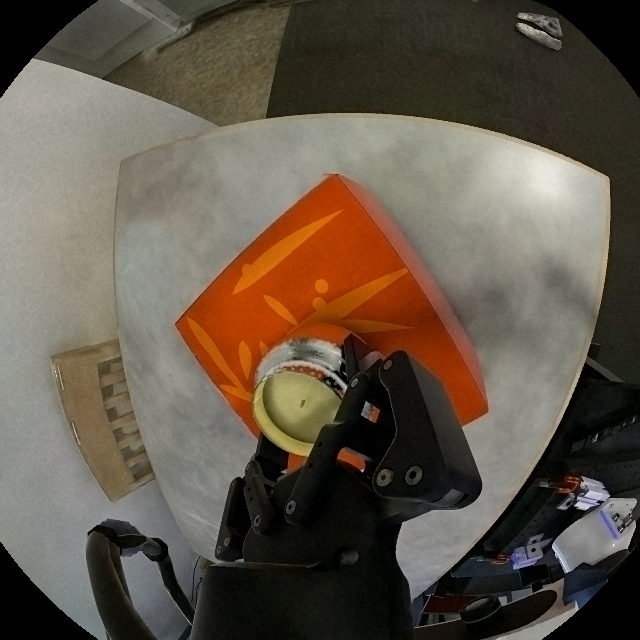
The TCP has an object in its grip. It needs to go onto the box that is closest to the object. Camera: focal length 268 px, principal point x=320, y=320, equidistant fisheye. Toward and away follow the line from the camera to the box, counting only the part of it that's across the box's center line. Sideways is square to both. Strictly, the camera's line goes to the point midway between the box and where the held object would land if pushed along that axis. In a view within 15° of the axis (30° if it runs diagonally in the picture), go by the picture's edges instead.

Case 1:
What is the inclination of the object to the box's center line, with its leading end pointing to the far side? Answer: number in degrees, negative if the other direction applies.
0
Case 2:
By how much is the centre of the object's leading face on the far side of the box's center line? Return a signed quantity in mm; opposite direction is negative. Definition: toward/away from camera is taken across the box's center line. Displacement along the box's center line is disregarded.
15.2
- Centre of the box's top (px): x=335, y=356
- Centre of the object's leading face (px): x=325, y=374
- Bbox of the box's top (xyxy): [195, 171, 490, 480]
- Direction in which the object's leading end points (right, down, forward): [0.27, -0.23, 0.93]
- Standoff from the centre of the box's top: 3.3 mm
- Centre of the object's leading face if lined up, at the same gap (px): x=334, y=357
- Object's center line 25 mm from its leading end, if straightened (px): x=316, y=389
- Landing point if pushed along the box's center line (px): x=327, y=372
